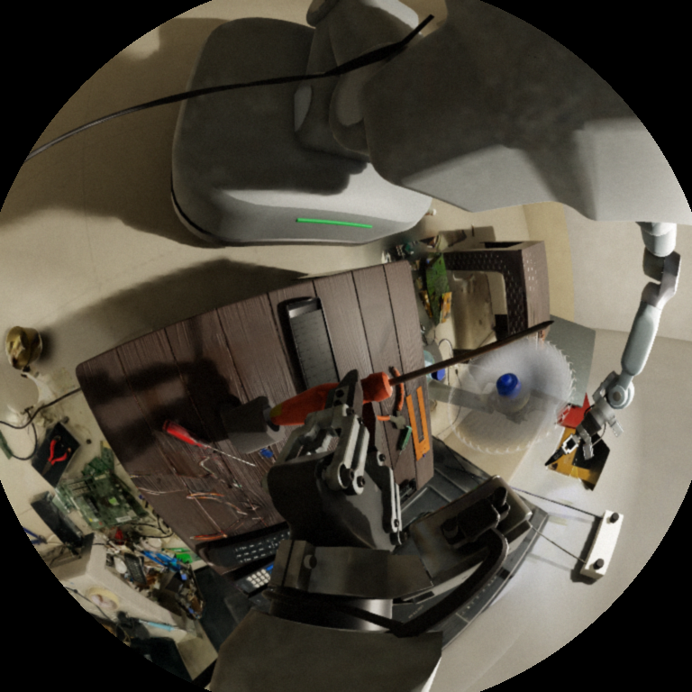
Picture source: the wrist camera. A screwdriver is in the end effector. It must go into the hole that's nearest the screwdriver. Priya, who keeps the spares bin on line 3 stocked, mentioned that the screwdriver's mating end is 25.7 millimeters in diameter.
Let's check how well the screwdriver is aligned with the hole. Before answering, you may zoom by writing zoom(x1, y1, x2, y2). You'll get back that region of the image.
zoom(220, 360, 330, 470)
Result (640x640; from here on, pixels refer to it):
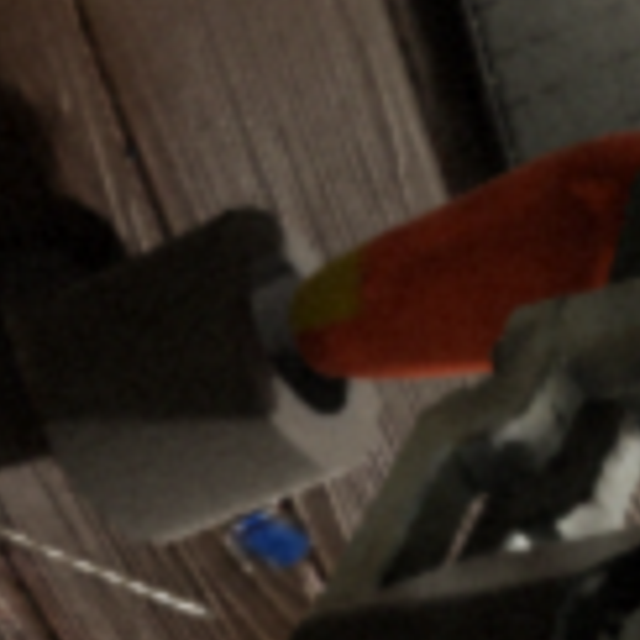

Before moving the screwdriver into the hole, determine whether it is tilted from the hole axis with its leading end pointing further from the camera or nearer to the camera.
Further

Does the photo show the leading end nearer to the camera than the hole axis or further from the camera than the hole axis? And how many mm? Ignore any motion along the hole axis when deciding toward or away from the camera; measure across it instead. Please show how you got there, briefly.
Leading end at (310, 330), hole at (301, 335)
Gap along the axis ≈ 2.7 mm
Pushed straight in, it lands at (296, 336)
Its miss has a component of 4.5 px nearer to the camera
Scale that way ≈ 2.66 px/mm
Offset = 4.5 / 2.66 = 1.7 mm
Answer: Nearer, 1.7 mm

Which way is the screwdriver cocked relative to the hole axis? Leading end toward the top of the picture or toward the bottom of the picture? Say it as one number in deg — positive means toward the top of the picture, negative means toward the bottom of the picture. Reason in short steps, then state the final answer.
Leading end at (310, 330)
50 mm back along its center line: (586, 253)
If it were straight, that would be at (591, 202)
The difference has a component of 43.3 px toward the bottom of the picture
At about 6.91 px/mm, that's 43.3 / 6.91 = 6.3 mm
Its rear end leans asin(6.3 / 50) = 7° that way, so its leading end points toward the top of the picture
Answer: 7

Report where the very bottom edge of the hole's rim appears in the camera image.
(338, 413)

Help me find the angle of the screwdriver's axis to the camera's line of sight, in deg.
54°

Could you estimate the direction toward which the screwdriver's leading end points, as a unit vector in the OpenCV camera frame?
[-0.90, 0.34, 0.27]

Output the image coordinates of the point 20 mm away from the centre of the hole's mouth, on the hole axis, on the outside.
(407, 287)

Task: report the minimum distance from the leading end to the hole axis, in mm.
1.7 mm
